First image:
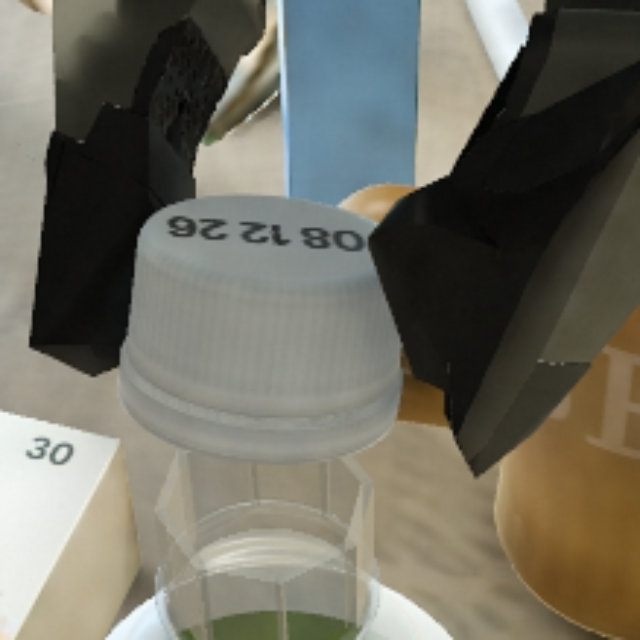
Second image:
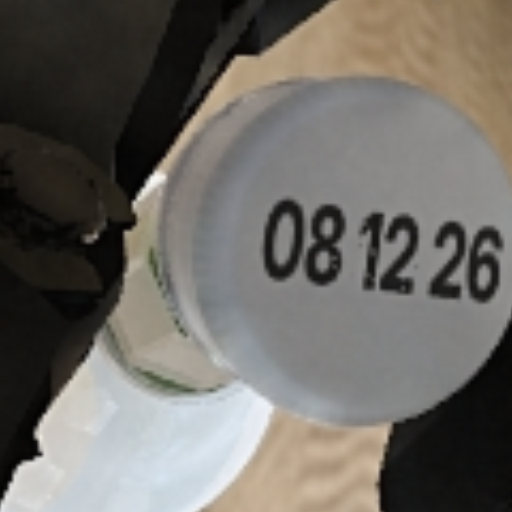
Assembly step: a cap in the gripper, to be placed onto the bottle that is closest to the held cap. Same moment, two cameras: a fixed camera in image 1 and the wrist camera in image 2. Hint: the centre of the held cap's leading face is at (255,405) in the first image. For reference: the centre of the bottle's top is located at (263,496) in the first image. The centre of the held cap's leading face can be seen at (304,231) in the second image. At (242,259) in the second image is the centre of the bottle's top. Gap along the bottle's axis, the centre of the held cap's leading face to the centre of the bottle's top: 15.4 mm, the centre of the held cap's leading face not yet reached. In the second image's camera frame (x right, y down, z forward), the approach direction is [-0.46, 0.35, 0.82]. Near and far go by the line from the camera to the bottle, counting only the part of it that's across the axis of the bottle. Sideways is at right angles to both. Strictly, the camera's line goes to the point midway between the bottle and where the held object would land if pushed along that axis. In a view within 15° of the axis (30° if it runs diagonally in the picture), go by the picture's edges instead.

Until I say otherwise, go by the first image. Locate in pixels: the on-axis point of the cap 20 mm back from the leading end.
(274,243)

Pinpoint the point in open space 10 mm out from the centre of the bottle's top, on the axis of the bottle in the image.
(259,441)

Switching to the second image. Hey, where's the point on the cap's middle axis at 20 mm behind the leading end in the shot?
(370,249)

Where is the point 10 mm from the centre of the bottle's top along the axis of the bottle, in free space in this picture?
(279,238)

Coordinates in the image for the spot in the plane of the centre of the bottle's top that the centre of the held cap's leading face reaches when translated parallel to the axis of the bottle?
(244,265)

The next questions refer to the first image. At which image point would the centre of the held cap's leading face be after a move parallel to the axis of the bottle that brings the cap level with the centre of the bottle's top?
(261,492)

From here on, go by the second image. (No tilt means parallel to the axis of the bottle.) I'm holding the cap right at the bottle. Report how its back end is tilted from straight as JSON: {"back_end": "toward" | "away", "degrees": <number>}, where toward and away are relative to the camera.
{"back_end": "toward", "degrees": 20}

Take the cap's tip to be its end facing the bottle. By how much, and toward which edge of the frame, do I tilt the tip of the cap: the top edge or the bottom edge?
12° toward the bottom edge

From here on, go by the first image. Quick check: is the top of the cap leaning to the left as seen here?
No.
